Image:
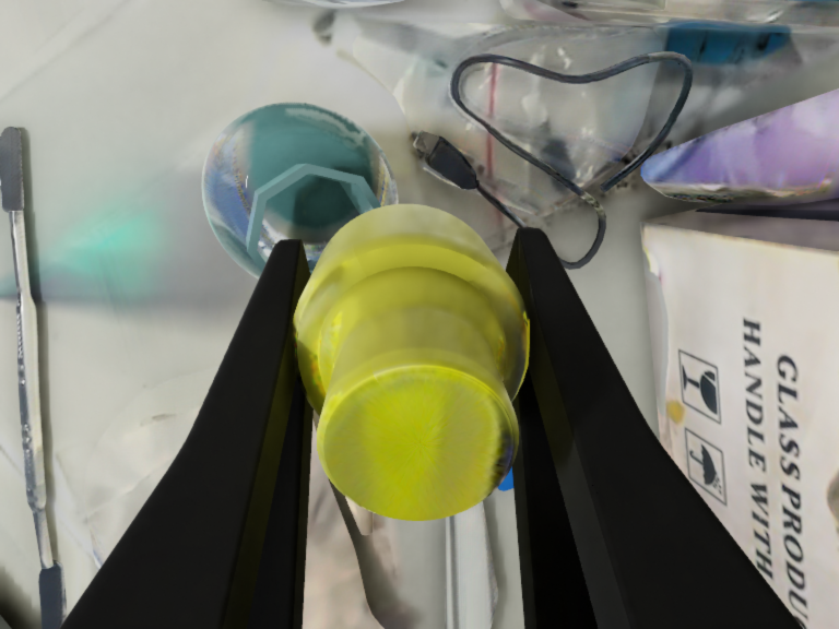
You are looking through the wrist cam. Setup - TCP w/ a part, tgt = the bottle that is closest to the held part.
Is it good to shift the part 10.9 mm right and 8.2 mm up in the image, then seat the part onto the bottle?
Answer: Not yet. That move goes the wrong way. Swing the part's rear end 12.0 degrees right and 4.3 degrees up in the image, pivoting on its leading end. Move the part 10.9 mm left and 8.2 mm up in the image. Then slide it straight on.
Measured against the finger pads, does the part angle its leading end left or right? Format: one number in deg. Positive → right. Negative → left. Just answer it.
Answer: 0.0
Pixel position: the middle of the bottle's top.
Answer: (321, 238)
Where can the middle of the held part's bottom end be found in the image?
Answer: (407, 300)
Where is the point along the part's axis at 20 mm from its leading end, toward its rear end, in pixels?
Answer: (410, 342)
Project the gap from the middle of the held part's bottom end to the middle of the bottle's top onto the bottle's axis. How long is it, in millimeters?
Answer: Hard to tell when looking along the axis: about 3 to 16 mm. A side view would help.
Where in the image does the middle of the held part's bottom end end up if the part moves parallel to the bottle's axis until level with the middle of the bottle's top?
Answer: (388, 285)
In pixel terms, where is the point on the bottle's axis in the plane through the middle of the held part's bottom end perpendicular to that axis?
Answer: (332, 247)
